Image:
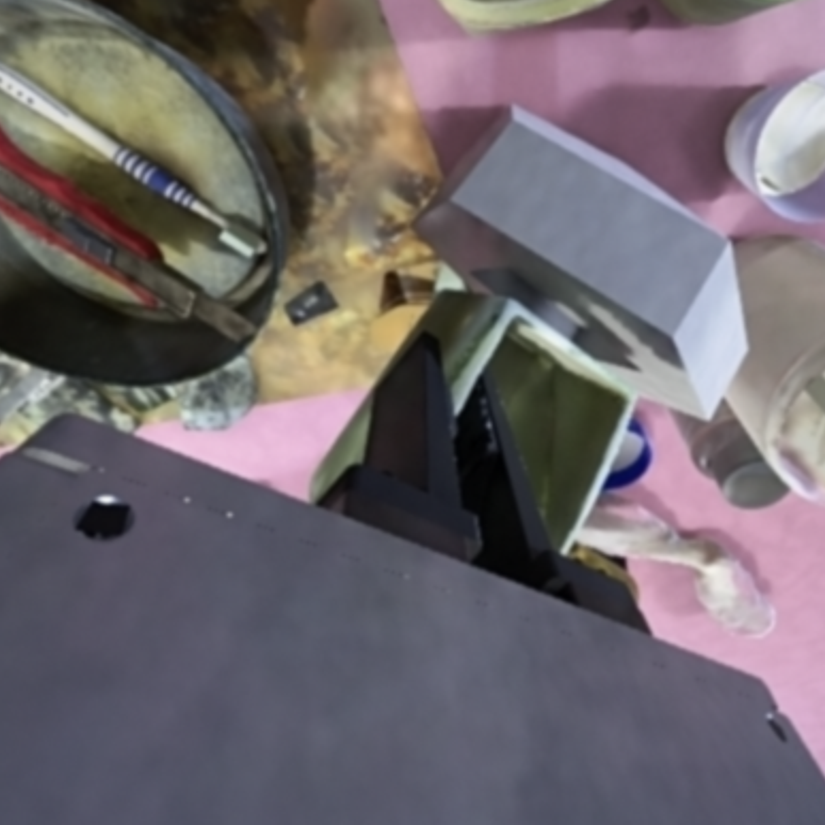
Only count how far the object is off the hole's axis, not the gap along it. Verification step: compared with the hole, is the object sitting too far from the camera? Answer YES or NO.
NO
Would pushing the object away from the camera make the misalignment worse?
No
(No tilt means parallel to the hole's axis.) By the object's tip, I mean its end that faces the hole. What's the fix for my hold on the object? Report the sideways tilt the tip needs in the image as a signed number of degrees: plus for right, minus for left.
4°
